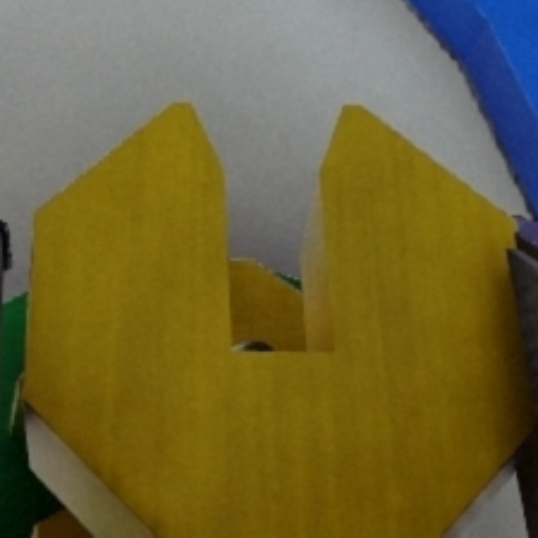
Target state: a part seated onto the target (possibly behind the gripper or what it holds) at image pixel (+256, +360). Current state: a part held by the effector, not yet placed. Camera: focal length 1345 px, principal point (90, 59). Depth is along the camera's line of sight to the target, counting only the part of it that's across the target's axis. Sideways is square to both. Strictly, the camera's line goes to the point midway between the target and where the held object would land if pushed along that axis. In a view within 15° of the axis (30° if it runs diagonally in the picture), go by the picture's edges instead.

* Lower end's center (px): (263, 382)
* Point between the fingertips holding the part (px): (265, 220)
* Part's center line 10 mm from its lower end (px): (276, 324)
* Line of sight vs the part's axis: 25°
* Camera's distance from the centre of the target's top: 11.5 cm
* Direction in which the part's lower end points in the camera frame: [0.01, 0.61, 0.79]
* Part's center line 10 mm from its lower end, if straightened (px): (293, 330)
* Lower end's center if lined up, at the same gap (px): (269, 338)
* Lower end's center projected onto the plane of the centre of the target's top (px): (251, 404)
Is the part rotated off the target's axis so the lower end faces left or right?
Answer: Right
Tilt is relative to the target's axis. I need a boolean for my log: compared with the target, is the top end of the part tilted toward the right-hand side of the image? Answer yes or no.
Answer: no
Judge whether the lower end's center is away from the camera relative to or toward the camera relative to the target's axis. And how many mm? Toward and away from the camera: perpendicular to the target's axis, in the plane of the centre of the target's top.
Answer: Toward, 3.6 mm
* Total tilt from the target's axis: 7°
